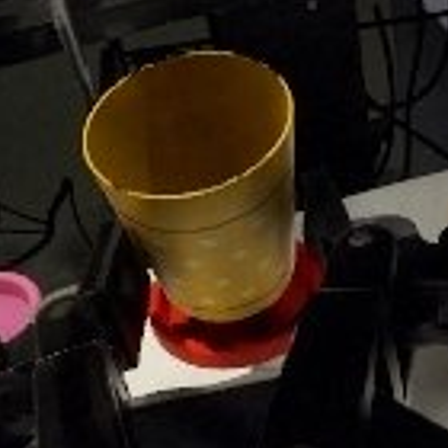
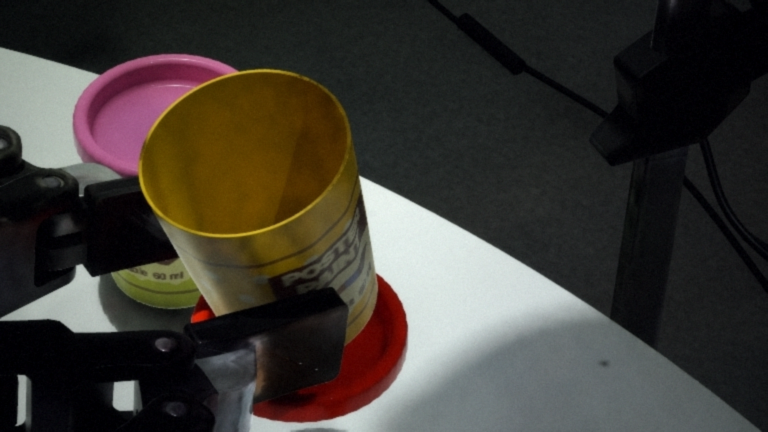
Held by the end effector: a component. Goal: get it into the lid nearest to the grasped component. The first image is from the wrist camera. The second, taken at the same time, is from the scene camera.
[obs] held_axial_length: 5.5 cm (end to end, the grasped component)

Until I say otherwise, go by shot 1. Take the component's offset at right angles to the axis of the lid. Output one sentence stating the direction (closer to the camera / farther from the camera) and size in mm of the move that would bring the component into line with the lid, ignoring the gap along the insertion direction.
Move it 0.6 mm closer to the camera.
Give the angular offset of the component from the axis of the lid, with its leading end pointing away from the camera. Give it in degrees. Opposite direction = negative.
15
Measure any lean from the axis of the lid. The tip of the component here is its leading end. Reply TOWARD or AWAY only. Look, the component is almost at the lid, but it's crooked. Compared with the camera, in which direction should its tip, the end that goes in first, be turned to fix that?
TOWARD
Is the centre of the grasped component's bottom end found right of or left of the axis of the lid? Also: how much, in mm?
left, 0.4 mm
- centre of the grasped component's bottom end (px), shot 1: (227, 266)
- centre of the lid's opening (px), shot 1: (234, 285)
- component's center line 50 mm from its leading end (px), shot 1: (191, 135)
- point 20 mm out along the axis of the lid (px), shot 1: (218, 228)
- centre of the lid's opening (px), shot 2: (299, 323)
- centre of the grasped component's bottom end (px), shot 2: (300, 301)
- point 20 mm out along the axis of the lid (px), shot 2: (299, 262)
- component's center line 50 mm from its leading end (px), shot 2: (249, 166)
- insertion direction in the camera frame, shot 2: [-0.03, 0.73, 0.68]
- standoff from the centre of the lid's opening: 6.6 mm
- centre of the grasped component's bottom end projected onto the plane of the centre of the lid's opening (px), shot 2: (300, 320)
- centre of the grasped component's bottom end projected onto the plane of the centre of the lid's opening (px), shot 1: (232, 284)
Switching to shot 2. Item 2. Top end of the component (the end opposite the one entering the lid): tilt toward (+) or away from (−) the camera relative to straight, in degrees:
9°
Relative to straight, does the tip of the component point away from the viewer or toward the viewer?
away
